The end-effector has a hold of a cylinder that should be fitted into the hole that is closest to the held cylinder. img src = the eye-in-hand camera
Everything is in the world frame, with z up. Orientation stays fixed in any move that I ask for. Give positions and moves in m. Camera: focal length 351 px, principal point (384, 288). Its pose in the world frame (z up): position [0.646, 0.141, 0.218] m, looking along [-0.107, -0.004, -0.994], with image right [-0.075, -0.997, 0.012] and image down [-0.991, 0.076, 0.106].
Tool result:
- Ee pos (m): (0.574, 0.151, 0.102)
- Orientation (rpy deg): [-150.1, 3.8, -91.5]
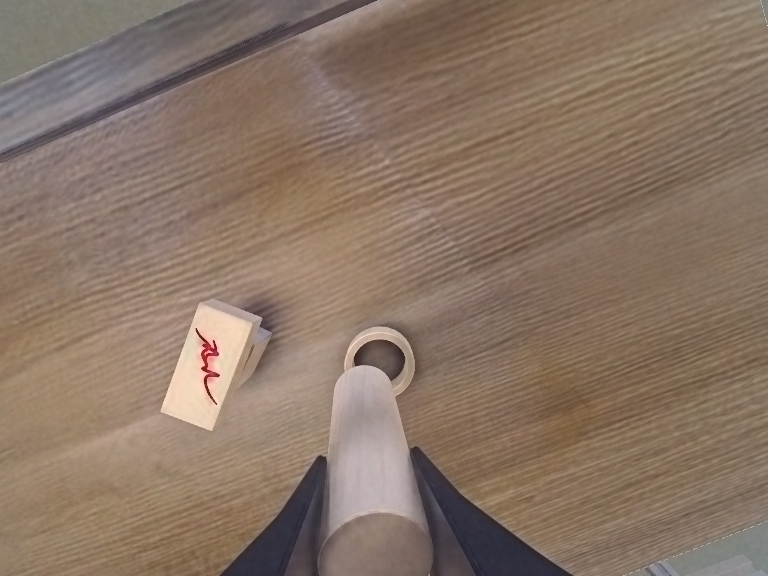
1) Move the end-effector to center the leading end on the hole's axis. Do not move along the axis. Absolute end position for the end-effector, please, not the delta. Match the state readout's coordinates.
(0.577, 0.143, 0.102)
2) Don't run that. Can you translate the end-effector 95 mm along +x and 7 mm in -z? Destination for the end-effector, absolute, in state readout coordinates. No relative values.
(0.669, 0.151, 0.095)
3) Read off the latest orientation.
[-150.1, 3.8, -91.5]
